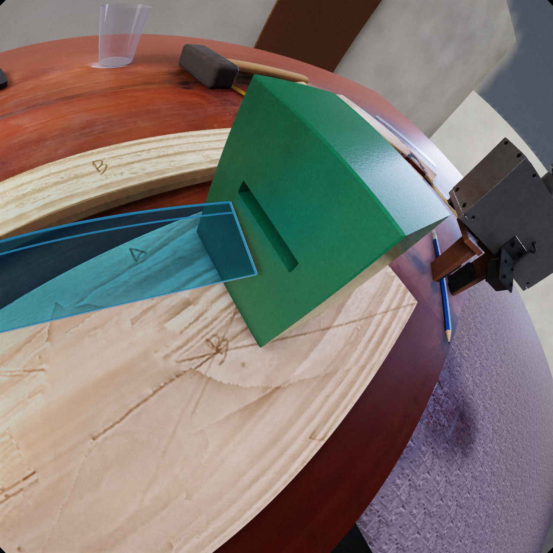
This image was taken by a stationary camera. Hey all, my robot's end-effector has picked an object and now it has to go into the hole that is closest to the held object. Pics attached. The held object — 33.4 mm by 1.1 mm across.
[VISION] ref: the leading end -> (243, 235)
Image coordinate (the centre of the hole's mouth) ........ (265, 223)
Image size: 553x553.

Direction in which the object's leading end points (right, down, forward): [0.84, -0.19, 0.51]
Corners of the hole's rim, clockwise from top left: (243, 179), (299, 263), (289, 273), (237, 192)
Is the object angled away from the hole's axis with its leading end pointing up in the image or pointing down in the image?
Down
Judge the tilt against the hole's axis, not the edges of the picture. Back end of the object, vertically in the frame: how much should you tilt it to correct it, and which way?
6°, down
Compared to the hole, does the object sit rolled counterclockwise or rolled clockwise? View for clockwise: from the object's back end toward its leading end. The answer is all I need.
Clockwise
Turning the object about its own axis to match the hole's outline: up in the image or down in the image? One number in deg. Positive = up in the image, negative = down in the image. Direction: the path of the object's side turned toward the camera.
+6
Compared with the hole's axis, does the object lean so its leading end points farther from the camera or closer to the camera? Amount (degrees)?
Closer, 6°
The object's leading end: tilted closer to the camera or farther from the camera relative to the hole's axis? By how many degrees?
Closer, 6°
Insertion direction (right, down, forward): [0.76, -0.30, 0.58]
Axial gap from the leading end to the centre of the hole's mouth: 2.8 mm
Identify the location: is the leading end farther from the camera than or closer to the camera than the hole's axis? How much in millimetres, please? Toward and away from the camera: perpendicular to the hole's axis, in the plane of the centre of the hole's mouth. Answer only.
Farther, 11.4 mm
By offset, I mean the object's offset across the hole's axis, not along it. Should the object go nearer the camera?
Yes
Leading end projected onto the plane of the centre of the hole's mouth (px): (249, 233)
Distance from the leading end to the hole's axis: 11.7 mm
